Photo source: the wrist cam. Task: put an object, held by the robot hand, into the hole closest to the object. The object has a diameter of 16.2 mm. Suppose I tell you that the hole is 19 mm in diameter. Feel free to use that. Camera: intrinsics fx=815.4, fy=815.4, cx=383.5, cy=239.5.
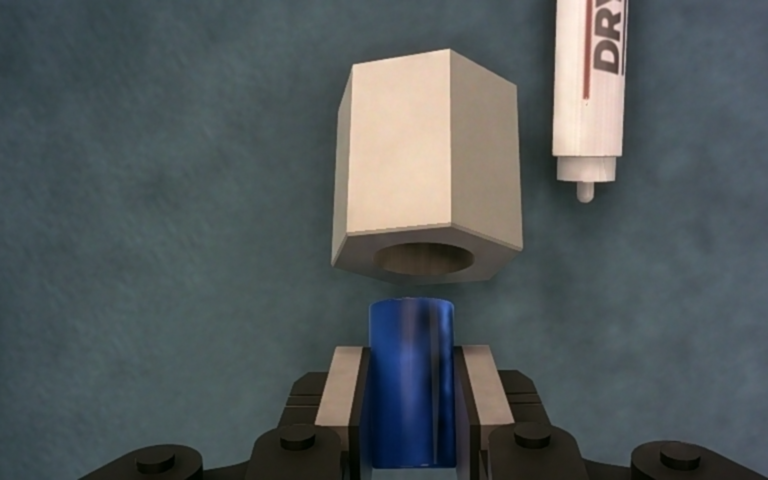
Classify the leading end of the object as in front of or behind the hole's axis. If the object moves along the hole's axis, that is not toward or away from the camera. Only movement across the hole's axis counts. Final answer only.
Behind
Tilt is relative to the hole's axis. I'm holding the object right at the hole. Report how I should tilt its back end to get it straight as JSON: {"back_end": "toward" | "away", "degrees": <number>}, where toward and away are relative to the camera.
{"back_end": "toward", "degrees": 4}
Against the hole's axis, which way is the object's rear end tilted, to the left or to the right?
Right
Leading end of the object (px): (411, 305)
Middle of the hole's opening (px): (423, 259)
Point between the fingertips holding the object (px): (412, 409)
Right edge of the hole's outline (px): (475, 260)
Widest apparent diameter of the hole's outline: 103 px
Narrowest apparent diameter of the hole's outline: 33 px
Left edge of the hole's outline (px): (371, 259)
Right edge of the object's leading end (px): (453, 304)
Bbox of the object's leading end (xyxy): [369, 297, 453, 313]
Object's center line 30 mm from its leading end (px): (414, 467)
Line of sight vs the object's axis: 79 degrees
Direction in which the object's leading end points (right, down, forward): [-0.01, -0.96, 0.27]
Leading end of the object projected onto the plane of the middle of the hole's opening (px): (411, 275)
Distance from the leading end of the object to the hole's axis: 10 mm
